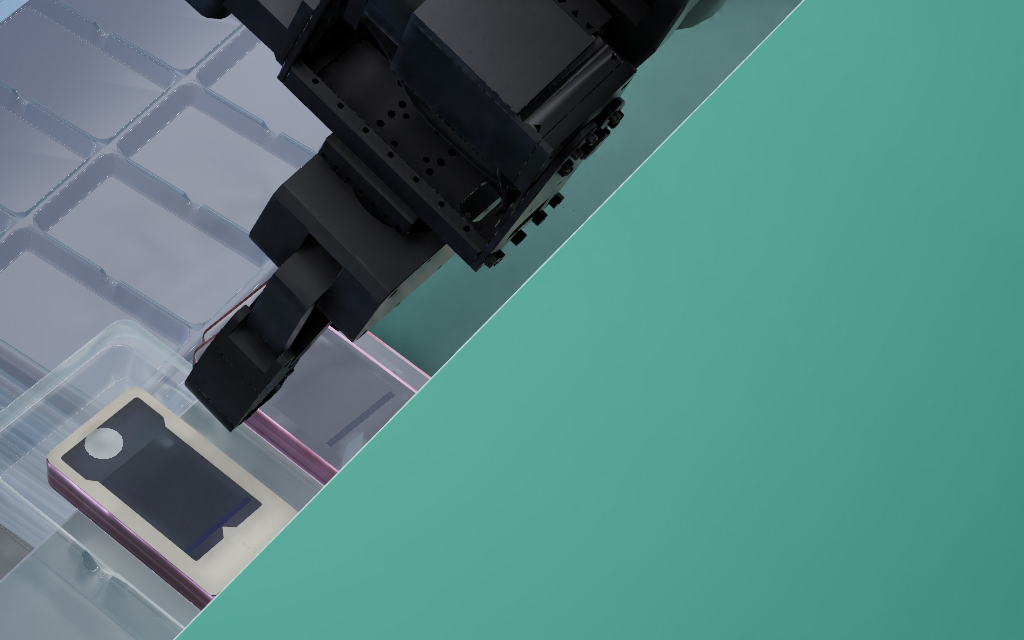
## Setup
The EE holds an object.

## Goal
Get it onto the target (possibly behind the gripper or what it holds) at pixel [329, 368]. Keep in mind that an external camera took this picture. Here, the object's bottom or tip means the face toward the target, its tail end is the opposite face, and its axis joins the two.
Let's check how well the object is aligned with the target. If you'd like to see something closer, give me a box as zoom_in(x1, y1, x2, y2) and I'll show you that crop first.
zoom_in(130, 110, 650, 630)
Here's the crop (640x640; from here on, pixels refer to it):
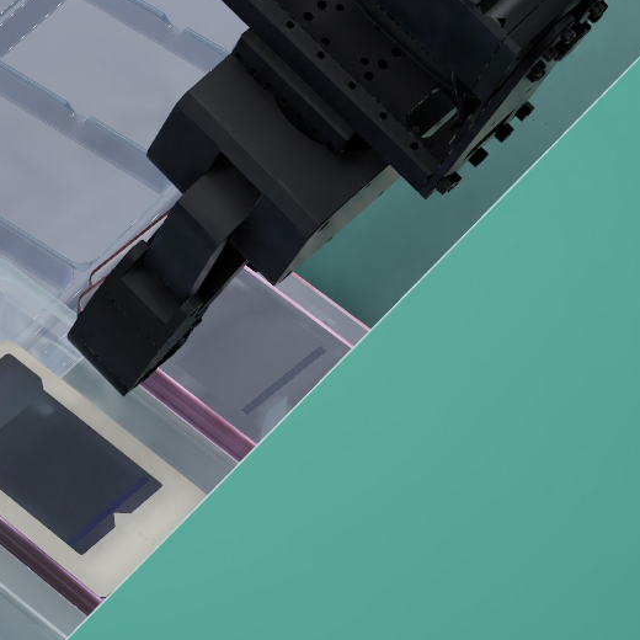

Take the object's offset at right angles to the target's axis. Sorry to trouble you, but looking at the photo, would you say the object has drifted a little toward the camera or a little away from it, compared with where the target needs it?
toward

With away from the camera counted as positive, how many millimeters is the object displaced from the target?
-26.9 mm

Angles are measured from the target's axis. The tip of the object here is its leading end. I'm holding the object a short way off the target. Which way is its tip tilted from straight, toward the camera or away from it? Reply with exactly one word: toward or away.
toward

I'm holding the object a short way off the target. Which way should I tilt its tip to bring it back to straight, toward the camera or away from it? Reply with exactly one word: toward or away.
away

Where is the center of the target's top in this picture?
(245, 318)

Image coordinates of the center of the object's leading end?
(241, 378)

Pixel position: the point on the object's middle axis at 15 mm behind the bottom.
(242, 349)

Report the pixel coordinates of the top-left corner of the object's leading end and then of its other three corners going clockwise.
(70, 333), (182, 248), (415, 423), (304, 516)

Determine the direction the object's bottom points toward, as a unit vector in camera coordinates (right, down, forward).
[-0.06, 0.65, 0.76]

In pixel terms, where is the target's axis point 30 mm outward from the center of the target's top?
(247, 262)

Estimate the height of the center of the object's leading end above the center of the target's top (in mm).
2.5 mm

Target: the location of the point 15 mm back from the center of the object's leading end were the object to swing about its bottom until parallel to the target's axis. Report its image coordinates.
(242, 351)

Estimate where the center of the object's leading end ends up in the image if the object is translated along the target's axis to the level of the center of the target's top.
(241, 382)
